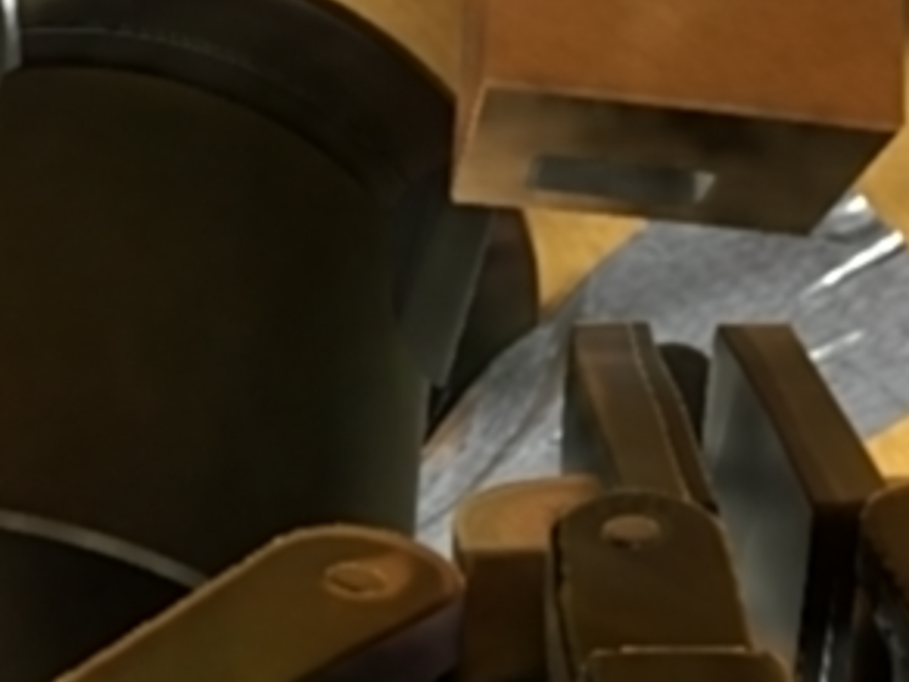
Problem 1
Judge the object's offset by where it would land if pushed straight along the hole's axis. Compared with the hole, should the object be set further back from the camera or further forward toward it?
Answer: Further forward
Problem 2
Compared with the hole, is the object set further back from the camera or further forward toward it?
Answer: Further back
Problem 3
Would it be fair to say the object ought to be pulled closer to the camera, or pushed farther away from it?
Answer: pulled
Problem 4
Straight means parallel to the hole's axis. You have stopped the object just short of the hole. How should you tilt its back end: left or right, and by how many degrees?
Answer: Left, 5°
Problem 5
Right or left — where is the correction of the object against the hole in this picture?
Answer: Left
